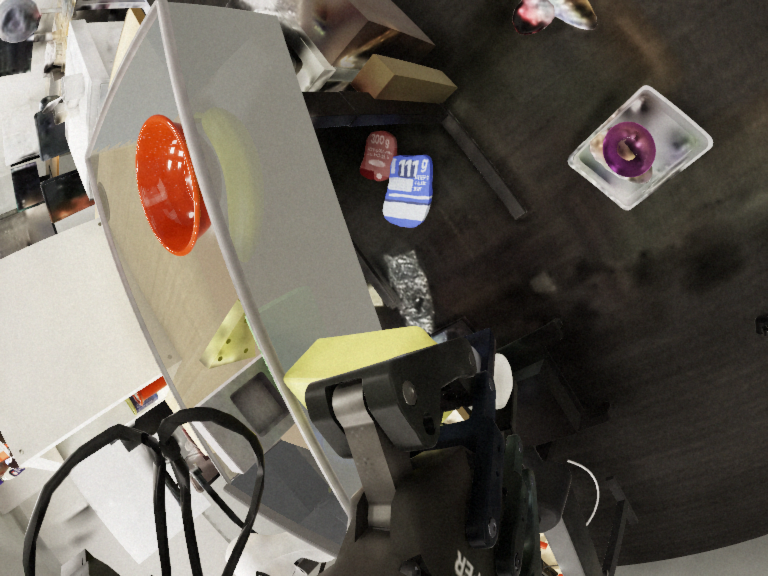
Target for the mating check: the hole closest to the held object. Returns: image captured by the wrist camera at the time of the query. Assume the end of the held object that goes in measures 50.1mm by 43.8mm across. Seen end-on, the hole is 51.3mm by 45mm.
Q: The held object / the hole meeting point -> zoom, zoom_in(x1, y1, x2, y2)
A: zoom_in(120, 80, 540, 500)
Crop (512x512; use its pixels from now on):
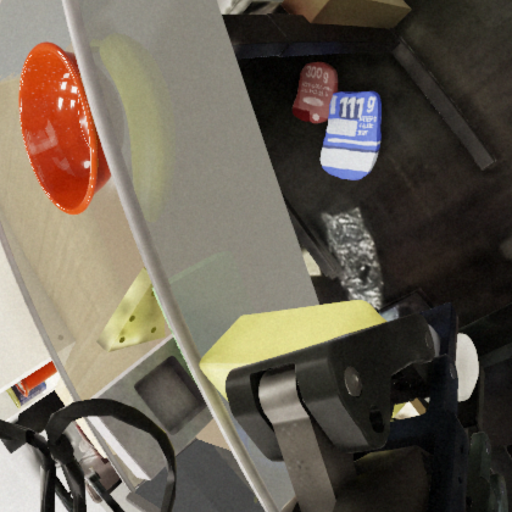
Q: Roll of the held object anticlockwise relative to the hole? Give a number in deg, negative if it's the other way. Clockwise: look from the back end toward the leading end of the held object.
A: 7.2
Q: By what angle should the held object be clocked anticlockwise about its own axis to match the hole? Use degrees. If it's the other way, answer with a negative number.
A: -7.2
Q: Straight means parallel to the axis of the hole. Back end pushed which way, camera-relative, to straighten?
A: Toward the camera.
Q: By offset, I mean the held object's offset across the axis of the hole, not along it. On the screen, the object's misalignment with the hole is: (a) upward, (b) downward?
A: (a) upward
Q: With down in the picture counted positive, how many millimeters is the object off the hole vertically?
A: -5 mm
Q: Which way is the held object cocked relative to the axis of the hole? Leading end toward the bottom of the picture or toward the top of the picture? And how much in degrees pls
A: Up, 9.8°
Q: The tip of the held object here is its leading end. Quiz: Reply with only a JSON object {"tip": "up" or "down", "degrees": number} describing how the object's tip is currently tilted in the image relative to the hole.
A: {"tip": "up", "degrees": 9.8}
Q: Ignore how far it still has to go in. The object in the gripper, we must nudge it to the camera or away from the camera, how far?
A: Away from the camera, 6 mm.
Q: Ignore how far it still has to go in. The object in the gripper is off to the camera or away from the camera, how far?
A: To the camera, 6 mm.
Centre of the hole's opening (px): (172, 395)
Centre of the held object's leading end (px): (244, 369)
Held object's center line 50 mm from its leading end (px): (307, 369)
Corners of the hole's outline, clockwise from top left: (132, 386), (172, 353), (210, 402), (173, 438)
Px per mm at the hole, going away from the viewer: 1.1
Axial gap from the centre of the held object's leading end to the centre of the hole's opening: 117 mm
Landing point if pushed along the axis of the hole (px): (164, 390)
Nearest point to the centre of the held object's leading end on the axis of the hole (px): (255, 376)
